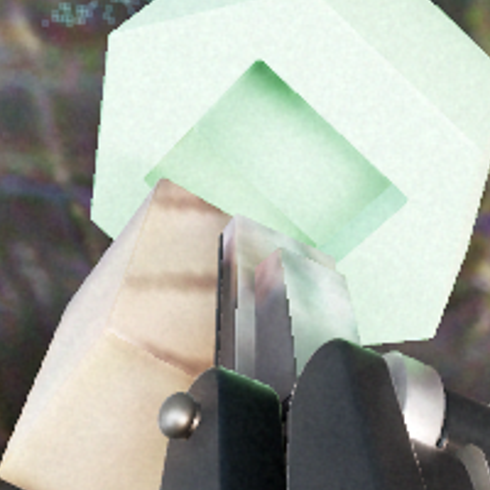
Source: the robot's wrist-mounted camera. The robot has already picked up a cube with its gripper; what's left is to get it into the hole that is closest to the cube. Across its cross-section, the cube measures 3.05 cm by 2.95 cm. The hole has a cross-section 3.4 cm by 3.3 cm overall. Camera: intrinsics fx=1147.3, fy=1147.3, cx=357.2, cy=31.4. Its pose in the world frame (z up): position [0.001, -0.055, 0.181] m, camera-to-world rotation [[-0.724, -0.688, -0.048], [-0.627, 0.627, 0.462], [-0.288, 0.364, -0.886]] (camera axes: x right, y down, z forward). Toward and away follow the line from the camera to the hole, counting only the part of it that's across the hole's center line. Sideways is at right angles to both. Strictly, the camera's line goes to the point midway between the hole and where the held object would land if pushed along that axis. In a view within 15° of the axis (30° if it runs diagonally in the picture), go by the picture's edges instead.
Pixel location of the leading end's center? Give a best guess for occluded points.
(196, 287)
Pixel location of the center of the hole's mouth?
(271, 189)
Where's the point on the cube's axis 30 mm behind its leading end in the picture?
(156, 435)
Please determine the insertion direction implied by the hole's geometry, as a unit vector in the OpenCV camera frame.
[0.29, -0.36, 0.89]
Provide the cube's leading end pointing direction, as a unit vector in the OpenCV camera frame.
[0.05, -0.44, 0.90]
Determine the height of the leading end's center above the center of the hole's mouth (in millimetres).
18.6 mm
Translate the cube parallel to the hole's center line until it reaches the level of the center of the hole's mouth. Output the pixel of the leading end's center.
(242, 225)
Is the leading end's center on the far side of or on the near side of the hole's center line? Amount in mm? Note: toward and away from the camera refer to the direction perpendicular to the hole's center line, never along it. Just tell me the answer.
far side, 9.6 mm
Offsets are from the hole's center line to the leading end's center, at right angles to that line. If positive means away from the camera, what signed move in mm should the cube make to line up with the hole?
-9.6 mm
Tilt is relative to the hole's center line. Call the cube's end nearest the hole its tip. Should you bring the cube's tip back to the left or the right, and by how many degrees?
The right, 14°
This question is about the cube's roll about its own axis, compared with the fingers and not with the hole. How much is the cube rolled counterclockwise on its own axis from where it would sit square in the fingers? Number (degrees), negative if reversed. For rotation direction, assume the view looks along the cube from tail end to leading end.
0
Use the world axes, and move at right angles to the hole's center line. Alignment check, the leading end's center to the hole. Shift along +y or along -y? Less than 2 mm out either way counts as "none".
-y
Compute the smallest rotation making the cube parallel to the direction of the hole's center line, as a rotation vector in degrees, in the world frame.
[-6, 13, 0]
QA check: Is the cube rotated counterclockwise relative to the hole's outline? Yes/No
Yes
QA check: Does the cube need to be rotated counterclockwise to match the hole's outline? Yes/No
No
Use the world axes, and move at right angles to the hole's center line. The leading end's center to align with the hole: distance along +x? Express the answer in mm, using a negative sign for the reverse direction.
1.0
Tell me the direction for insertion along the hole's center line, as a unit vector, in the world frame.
[0.00, 0.00, -1.00]
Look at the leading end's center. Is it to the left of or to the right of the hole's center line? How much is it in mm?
left, 0.4 mm
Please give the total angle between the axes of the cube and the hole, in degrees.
14 degrees
